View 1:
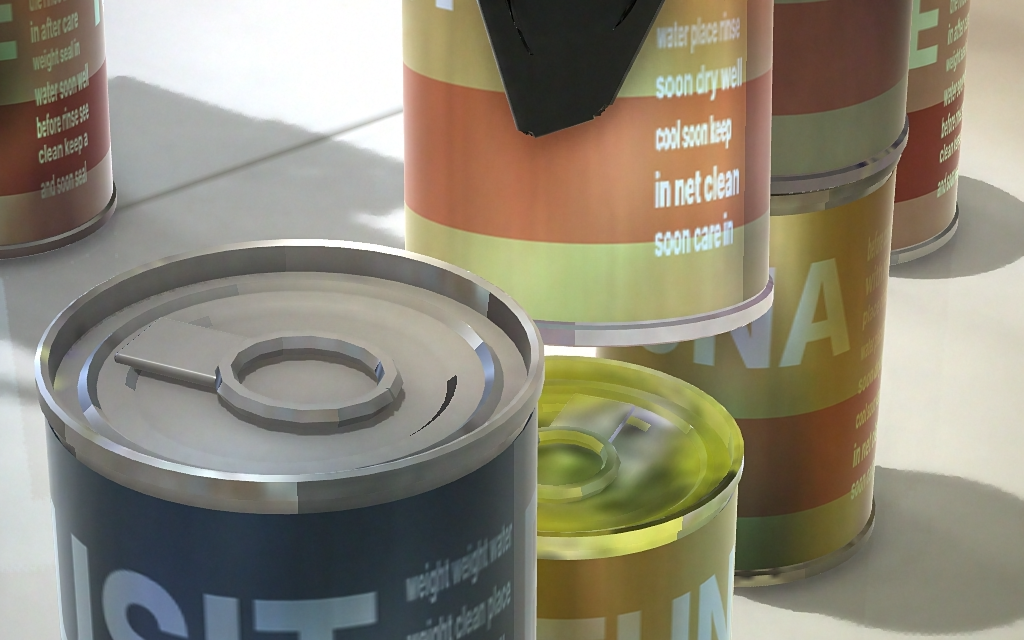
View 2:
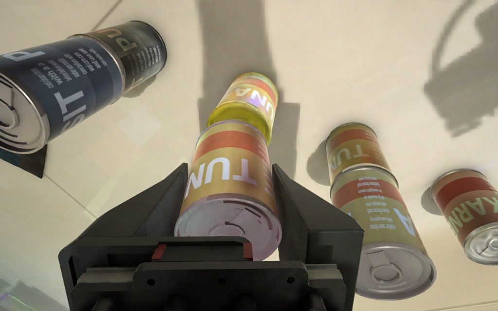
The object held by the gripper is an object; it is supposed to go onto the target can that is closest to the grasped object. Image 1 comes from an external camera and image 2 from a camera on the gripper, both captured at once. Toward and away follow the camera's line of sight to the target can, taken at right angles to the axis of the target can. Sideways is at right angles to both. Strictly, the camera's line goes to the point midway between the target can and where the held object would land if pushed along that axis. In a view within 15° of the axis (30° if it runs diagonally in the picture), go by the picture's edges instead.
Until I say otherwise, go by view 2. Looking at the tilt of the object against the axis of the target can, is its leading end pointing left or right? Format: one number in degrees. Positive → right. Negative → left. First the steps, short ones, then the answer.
Leading end at [232, 151]
50 mm back along its center line: [230, 198]
If it were straight, that would be at [212, 196]
The difference has a component of 16.9 px right
At about 1.69 px/mm, that's 16.9 / 1.69 = 10.0 mm
Its back end leans asin(10.0 / 50) = 12° that way, so its leading end points left
Answer: -12
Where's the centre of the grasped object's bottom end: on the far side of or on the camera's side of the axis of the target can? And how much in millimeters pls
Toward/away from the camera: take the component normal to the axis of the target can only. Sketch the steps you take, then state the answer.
View 2: leading end at [232, 151], target can at [238, 133]
View 1: leading end at [586, 296], target can at [561, 440]
Let g be the gap along the axis, d the offset away from view 2's camera, and s the offset to the right in view 2
s ≈ 1.2 mm
In view 2 it looks 14.7 mm out along the axis: 0.51 g + 0.86 d = 14.7
In view 1 it looks 20.8 mm out along the axis: 0.87 g - 0.12 d + 0.48 s = 20.8
Solving: g = 23.7 mm, d = 3.1 mm
Answer: far side, 3.1 mm
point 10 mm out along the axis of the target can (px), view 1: [562, 380]
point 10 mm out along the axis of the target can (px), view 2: [235, 139]
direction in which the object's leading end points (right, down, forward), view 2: [-0.03, -0.57, 0.82]
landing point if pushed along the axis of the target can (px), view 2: [238, 136]
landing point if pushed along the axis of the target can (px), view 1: [583, 439]
